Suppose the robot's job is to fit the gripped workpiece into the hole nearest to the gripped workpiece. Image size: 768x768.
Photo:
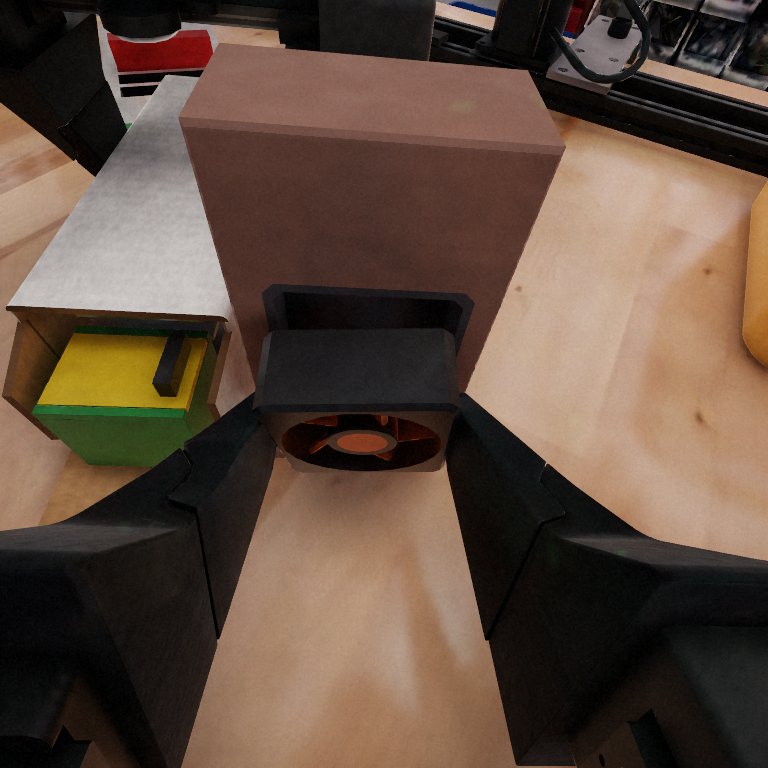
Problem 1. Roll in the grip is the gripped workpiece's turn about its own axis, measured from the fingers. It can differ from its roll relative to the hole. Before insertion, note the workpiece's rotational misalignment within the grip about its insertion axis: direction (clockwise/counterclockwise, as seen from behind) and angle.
Counterclockwise, 7°
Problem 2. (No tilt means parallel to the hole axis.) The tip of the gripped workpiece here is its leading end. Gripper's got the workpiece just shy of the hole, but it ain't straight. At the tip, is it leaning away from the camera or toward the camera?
Toward
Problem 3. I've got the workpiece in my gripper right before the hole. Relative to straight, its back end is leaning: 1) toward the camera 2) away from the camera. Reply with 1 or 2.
2
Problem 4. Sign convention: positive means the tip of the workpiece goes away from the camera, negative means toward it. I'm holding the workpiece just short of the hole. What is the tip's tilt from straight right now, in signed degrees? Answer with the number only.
-7
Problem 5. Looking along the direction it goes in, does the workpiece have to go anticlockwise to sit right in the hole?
No
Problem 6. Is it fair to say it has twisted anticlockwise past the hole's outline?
Yes
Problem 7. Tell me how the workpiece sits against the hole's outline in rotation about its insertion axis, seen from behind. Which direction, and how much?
Counterclockwise, 6 degrees
